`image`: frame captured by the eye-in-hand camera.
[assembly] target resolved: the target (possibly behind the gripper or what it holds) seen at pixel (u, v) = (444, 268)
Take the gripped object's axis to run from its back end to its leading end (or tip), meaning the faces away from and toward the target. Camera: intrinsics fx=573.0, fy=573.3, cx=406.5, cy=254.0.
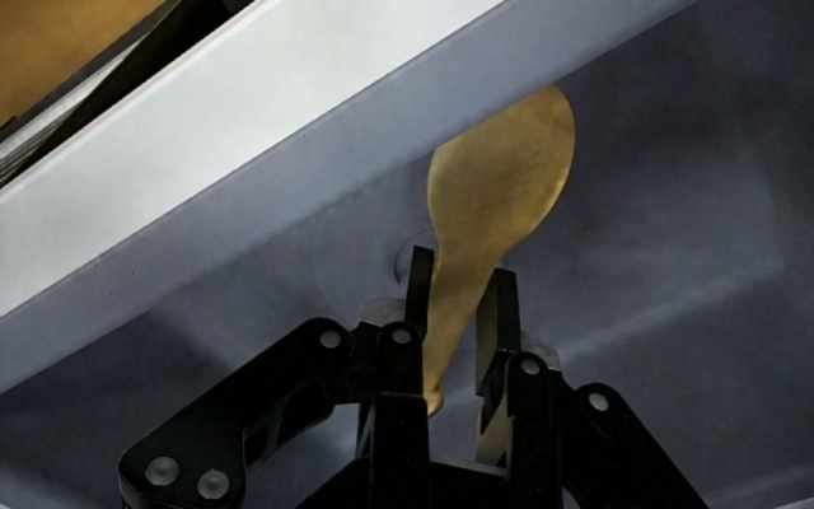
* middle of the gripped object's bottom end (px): (446, 284)
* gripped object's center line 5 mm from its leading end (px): (449, 295)
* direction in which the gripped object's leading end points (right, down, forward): [-0.16, -0.70, 0.70]
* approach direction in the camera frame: [-0.04, -0.63, 0.78]
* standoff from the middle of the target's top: 8.5 mm
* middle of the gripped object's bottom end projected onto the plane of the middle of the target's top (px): (443, 269)
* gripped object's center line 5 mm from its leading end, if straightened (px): (447, 294)

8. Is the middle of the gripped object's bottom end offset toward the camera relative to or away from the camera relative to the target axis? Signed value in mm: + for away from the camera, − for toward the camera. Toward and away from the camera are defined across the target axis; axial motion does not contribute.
0.3

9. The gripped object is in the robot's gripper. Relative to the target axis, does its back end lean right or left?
right

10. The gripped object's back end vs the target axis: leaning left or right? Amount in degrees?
right, 6°

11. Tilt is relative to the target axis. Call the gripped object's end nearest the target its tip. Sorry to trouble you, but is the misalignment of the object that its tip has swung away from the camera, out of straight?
No
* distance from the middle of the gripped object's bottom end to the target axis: 0.5 mm
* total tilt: 9°
